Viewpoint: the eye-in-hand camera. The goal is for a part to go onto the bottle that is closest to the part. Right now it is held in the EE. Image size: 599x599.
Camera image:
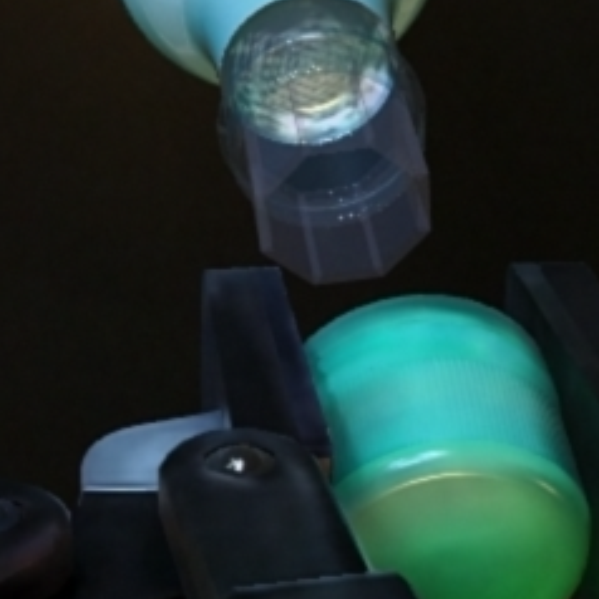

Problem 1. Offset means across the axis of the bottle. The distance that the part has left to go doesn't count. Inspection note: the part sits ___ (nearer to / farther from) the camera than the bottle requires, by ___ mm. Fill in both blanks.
Nearer to, 5.2 mm

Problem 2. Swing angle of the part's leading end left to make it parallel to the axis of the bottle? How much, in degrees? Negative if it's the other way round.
1

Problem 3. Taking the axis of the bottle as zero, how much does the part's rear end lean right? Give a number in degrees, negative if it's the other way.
-1

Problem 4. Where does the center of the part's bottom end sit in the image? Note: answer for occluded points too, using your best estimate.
[410, 402]

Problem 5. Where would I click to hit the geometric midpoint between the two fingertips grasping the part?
[387, 362]

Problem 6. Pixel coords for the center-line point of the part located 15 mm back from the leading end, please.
[438, 518]

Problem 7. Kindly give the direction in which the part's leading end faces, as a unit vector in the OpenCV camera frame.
[-0.03, -0.57, 0.82]

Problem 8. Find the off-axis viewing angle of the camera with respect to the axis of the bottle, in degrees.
36

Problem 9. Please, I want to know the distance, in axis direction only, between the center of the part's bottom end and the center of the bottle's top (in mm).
38.3

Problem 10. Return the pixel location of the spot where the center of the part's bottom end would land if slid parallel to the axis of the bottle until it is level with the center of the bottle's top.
[351, 172]

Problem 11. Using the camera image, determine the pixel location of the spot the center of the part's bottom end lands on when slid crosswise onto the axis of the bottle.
[400, 446]

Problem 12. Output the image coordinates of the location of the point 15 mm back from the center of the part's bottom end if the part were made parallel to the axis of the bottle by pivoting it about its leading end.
[440, 519]
